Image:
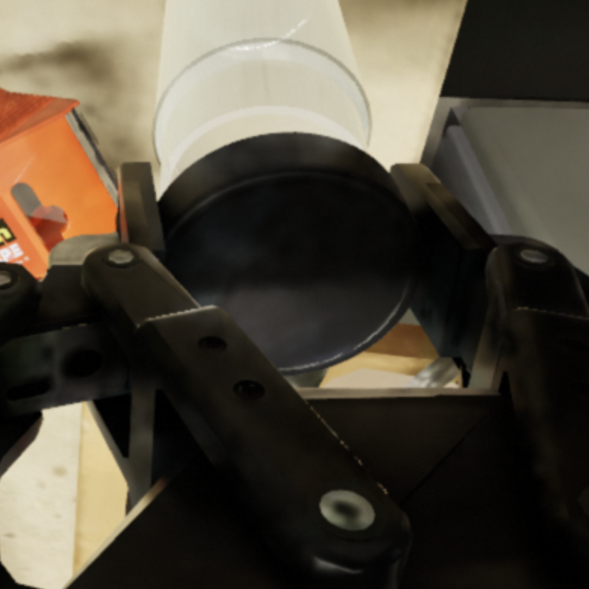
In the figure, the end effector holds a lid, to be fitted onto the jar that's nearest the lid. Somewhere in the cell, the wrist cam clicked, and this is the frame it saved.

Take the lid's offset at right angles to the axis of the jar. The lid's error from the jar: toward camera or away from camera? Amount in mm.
Away from camera, 9 mm.

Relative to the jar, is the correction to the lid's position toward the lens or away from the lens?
Toward the lens

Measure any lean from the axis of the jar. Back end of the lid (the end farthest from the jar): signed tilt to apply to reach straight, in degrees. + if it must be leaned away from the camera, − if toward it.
2.0°

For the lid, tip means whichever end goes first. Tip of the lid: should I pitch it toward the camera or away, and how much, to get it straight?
Toward, 2.0°

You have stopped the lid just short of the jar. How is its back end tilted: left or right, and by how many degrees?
Right, 6.2°

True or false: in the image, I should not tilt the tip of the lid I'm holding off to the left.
True

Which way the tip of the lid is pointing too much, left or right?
It points too much to the left.

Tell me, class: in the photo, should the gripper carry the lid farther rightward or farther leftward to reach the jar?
It should carry it farther leftward.

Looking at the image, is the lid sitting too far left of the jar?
No
